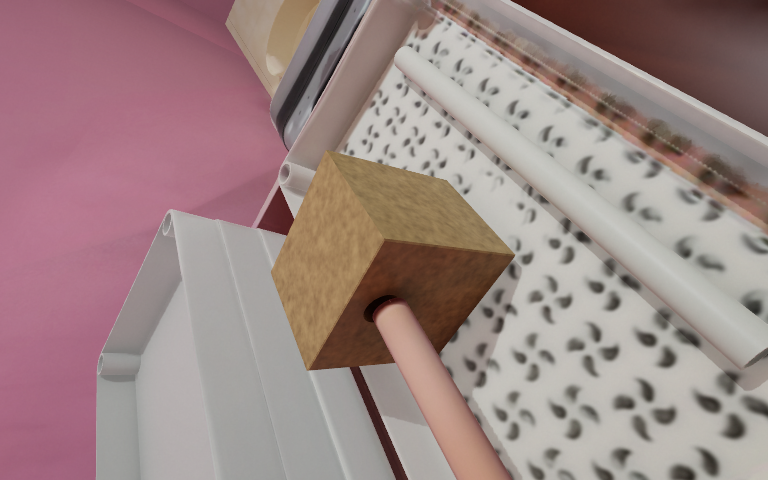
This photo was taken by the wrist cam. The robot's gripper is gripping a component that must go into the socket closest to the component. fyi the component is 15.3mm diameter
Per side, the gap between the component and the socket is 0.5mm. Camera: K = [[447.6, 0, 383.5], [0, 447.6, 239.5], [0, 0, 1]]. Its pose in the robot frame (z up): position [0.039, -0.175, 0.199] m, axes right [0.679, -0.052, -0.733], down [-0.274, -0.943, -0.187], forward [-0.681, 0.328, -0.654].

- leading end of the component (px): (389, 310)
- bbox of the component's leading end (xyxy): [372, 297, 406, 322]
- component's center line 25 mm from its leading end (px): (418, 361)
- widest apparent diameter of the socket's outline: 40 px
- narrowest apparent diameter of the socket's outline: 22 px
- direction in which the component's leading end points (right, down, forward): [-0.42, -0.67, 0.62]
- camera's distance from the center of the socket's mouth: 18.7 cm
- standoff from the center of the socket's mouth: 3 mm
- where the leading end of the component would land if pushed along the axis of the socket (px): (387, 305)
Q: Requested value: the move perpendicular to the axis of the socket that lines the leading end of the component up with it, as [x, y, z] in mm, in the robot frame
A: [-1.7, -1.1, 1.5]
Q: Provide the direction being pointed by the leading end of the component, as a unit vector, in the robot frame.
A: [-0.52, 0.85, 0.03]
